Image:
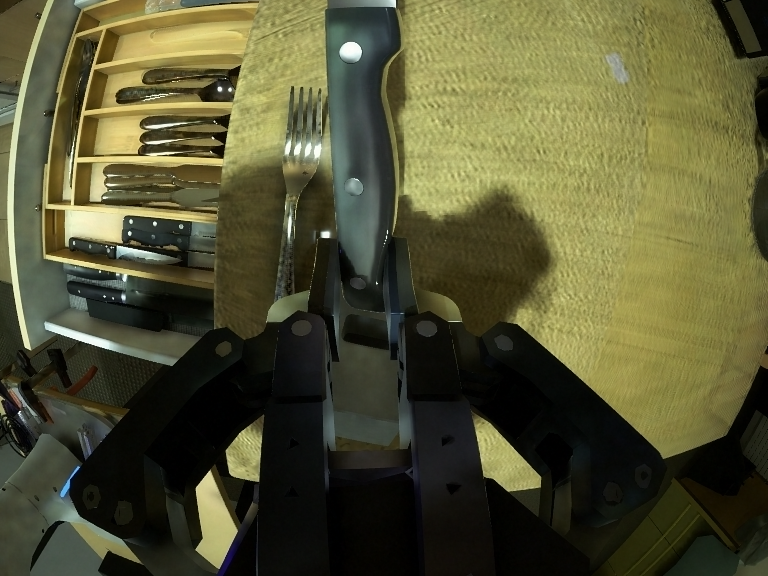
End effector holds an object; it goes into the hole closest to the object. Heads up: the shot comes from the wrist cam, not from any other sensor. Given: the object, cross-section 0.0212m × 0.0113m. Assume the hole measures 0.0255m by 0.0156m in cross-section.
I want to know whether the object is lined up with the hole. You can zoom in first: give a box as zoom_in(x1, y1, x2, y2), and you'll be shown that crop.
zoom_in(180, 110, 520, 450)
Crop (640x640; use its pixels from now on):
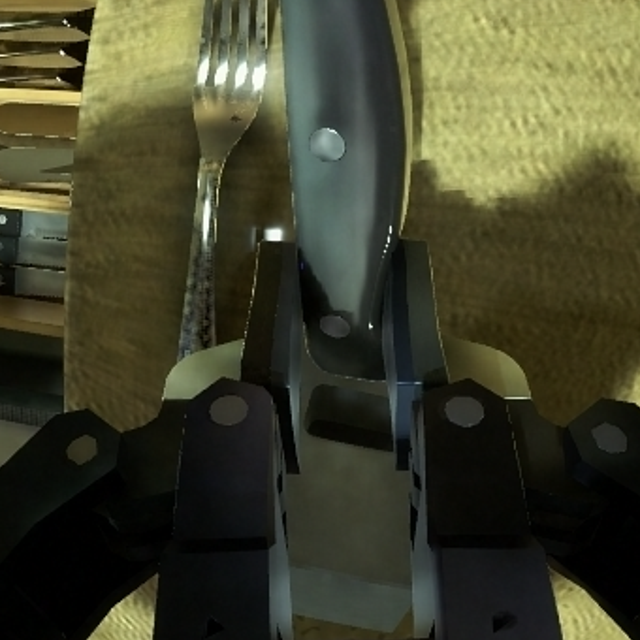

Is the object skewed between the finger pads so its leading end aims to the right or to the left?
right

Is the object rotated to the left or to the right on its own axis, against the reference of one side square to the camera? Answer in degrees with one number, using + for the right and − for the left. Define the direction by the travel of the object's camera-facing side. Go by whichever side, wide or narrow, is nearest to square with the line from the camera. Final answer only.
-13

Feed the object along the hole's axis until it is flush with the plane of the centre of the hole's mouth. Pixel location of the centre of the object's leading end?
(351, 409)

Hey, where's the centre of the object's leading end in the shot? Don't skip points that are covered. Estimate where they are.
(359, 365)

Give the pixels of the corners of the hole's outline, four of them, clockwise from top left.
(314, 381), (415, 402), (407, 456), (300, 433)

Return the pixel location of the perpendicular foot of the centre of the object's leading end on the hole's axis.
(368, 374)

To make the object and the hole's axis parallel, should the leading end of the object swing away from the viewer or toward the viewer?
away

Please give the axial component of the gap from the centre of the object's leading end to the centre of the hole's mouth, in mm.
17.6 mm

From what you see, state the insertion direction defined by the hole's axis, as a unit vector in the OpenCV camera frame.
[-0.14, 0.64, 0.75]

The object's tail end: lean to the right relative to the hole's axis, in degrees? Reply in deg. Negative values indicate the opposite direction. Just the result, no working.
-8

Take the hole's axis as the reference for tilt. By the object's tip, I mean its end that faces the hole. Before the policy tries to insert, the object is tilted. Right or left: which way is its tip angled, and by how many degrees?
Right, 8 degrees

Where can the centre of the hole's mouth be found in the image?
(359, 418)

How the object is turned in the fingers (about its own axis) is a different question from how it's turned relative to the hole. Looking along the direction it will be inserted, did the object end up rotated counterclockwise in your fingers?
No

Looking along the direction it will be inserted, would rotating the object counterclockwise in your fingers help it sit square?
Yes

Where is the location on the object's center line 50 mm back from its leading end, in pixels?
(355, 160)

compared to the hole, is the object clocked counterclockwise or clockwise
clockwise

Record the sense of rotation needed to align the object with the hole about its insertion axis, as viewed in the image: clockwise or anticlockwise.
anticlockwise

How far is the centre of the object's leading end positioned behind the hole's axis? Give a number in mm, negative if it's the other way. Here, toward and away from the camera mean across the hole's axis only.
2.0
